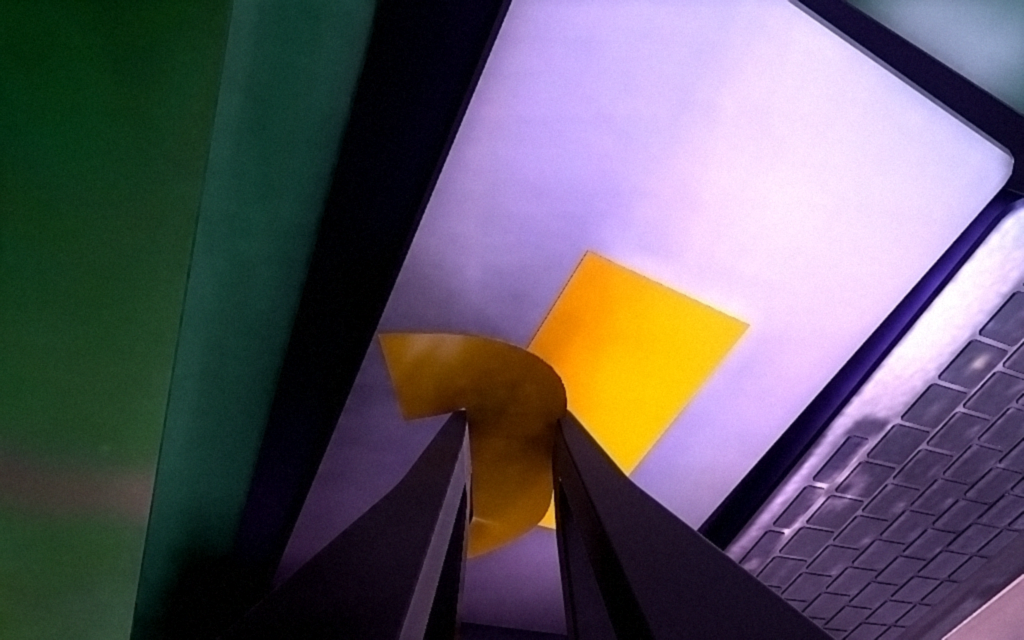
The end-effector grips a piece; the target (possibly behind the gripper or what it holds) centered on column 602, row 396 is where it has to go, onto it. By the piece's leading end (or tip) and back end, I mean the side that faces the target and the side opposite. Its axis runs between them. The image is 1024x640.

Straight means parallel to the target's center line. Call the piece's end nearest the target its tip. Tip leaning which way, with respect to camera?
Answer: Toward the camera.
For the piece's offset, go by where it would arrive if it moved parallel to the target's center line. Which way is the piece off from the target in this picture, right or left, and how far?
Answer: Left, 29.9 mm
